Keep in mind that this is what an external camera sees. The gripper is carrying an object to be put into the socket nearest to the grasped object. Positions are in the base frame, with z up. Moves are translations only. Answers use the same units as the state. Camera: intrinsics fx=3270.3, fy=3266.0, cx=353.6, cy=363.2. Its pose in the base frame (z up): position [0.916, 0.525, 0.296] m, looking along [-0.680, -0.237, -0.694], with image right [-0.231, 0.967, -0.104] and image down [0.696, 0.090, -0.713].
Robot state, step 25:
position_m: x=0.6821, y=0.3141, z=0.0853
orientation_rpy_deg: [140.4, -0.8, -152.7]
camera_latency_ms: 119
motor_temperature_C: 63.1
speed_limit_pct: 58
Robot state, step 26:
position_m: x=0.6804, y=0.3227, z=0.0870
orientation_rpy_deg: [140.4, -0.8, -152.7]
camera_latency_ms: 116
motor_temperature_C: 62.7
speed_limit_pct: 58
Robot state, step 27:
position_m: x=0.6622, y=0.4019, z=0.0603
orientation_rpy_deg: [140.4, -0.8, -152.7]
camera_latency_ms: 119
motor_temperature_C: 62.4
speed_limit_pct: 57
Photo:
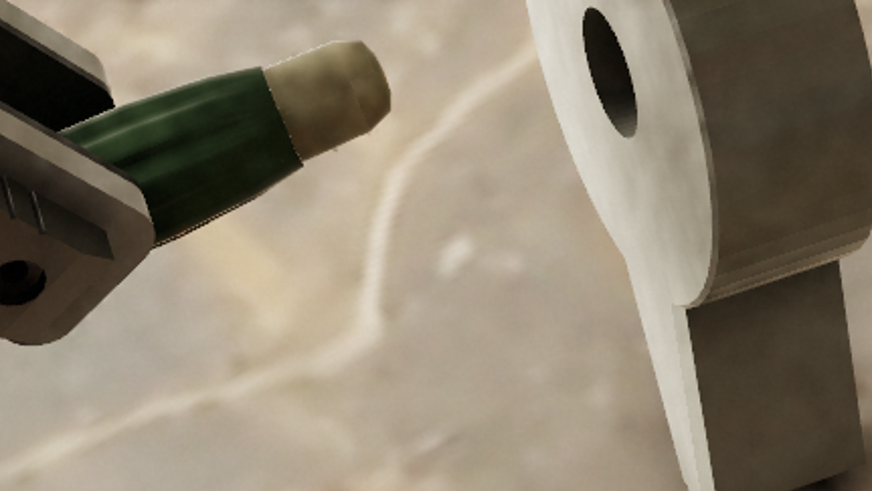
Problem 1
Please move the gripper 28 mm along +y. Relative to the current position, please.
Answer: x=0.0000, y=0.0280, z=0.0000
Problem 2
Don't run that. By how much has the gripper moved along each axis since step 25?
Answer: x=-0.0199, y=0.0878, z=-0.0250
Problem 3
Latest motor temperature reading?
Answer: 62.4 C
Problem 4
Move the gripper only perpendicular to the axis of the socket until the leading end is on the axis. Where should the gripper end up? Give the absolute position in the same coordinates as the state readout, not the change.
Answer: x=0.6634, y=0.4027, z=0.0512
